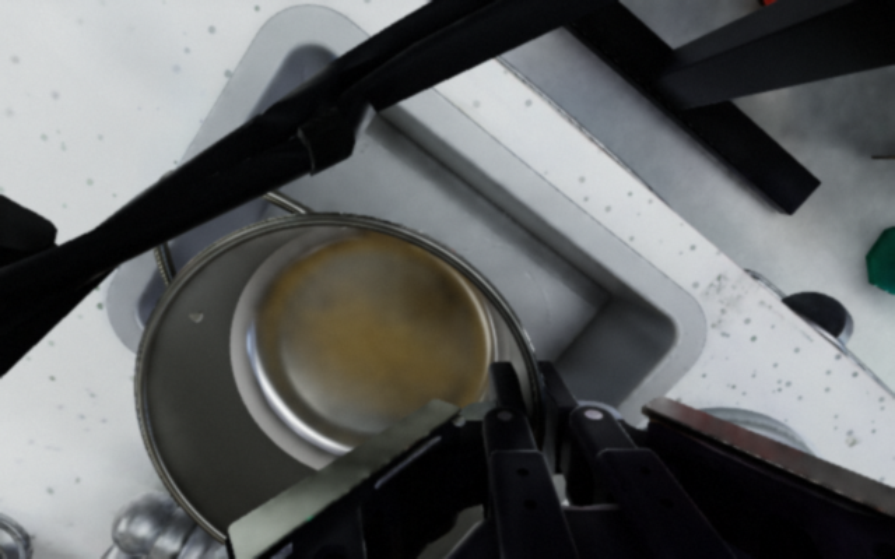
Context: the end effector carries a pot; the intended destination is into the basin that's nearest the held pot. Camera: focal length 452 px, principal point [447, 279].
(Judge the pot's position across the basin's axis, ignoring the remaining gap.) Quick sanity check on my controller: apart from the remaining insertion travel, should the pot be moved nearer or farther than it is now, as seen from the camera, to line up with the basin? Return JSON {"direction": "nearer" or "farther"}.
{"direction": "nearer"}
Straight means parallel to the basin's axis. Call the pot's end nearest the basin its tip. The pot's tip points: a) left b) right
b
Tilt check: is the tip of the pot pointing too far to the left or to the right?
right
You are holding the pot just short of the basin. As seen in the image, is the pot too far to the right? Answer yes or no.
No
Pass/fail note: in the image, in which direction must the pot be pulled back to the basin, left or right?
Right
